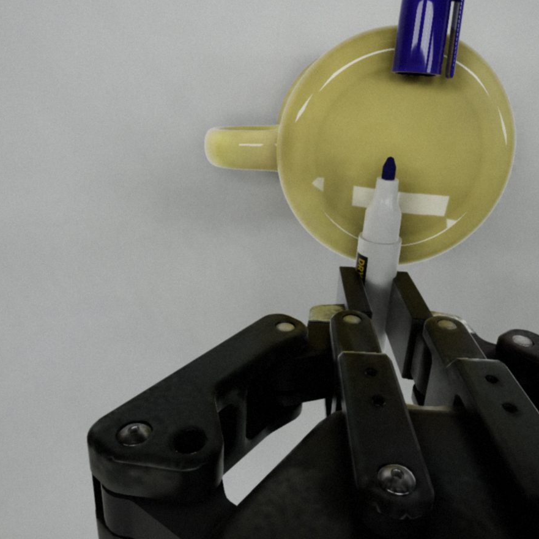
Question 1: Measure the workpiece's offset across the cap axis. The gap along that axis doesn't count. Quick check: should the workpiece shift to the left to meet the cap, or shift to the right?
It should shift to the right.

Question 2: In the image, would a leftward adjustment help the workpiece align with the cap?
No
